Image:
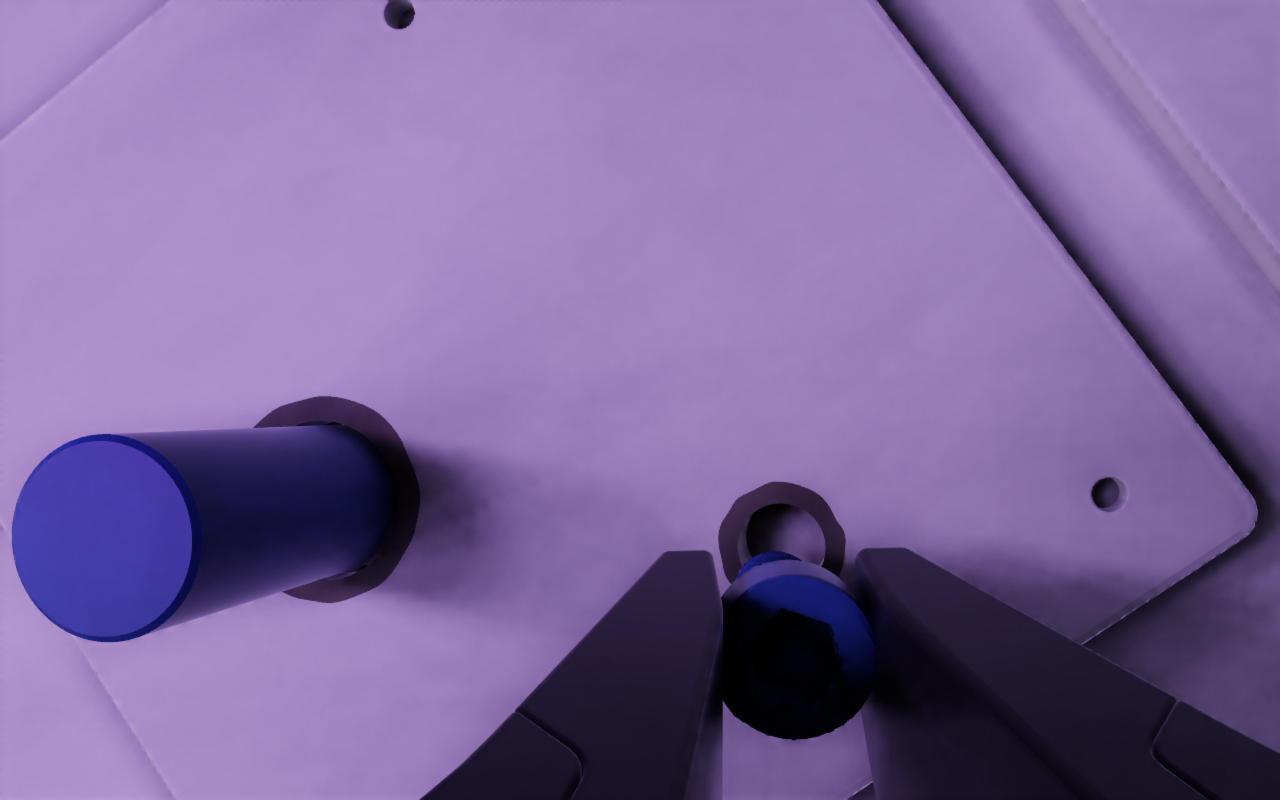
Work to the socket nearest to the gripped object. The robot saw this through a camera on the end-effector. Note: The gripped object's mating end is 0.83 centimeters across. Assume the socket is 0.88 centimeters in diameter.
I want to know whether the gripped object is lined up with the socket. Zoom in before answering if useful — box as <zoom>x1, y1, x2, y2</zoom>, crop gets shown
<zoom>630, 480, 880, 730</zoom>
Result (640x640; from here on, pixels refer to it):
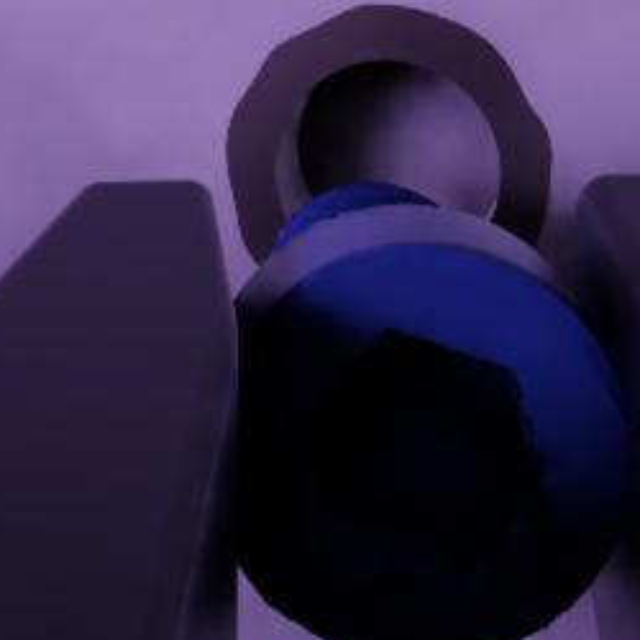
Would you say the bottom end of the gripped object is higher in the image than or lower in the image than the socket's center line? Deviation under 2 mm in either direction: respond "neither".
lower
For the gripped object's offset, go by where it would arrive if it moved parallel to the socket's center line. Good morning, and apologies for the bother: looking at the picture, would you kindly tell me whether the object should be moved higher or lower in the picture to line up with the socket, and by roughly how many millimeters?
Higher, by 3.9 mm
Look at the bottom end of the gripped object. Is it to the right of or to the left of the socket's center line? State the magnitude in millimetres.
0.4 mm left
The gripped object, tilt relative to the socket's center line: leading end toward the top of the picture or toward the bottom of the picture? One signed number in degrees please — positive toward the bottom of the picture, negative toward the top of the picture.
-1
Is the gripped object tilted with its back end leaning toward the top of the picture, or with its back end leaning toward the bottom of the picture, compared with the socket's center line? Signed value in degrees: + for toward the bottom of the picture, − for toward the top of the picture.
1
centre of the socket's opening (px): (387, 171)
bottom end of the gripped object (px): (369, 286)
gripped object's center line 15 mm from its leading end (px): (393, 356)
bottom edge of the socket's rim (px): (387, 285)
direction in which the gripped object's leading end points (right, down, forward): [0.05, -0.01, 1.00]
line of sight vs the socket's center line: 7°
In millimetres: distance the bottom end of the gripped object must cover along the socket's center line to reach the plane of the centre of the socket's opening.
Can't tell exactly from nearly end-on: roughly 2 to 17 mm. A look from the side would settle it.
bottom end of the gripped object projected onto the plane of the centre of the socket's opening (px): (377, 270)
